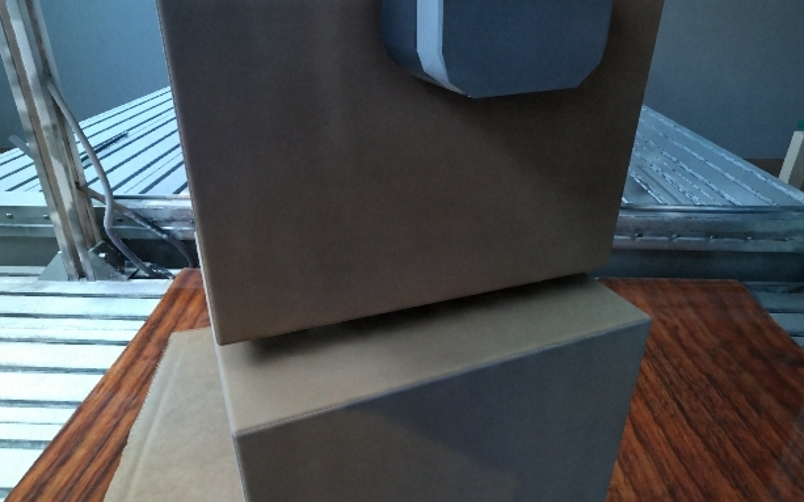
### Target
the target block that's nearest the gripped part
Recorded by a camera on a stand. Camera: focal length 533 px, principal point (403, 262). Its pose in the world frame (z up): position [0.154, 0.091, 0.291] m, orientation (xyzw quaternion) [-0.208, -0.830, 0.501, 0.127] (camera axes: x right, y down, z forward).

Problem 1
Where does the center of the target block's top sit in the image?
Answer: (390, 266)

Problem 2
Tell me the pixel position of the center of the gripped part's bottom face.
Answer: (371, 224)

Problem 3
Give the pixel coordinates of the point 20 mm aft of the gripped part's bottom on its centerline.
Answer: (370, 116)

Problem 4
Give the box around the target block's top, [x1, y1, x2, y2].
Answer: [192, 189, 657, 437]

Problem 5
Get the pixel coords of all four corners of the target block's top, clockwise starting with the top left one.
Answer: (192, 229), (464, 189), (657, 316), (229, 437)

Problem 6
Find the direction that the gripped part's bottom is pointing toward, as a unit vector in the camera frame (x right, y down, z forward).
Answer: [-0.02, 0.89, 0.46]

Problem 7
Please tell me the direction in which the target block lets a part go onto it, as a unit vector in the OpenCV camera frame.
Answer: [0.00, 0.89, 0.47]

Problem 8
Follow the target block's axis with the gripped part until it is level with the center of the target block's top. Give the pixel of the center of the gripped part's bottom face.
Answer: (371, 240)

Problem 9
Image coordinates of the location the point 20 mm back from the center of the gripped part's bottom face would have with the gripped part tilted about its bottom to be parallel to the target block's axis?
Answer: (368, 116)

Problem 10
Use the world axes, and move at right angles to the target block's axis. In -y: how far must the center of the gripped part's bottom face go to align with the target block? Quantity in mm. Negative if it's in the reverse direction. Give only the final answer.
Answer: -11

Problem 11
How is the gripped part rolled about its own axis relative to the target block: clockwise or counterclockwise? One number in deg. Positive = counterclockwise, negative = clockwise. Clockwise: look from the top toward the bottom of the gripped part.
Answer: -1

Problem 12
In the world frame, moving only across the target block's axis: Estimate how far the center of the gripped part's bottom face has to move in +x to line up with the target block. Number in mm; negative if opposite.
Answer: 1

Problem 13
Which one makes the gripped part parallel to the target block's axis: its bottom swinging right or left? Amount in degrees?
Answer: 1° right

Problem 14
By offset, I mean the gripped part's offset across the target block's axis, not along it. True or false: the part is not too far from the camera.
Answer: False

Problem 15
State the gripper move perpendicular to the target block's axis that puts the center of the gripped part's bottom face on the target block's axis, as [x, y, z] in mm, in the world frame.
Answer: [1.5, 10.9, 0.0]

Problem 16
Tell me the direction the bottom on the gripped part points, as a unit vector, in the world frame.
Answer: [0.02, -0.01, -1.00]

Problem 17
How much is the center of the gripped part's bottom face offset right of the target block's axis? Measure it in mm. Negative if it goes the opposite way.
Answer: -3

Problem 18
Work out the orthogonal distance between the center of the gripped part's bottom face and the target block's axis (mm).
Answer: 11
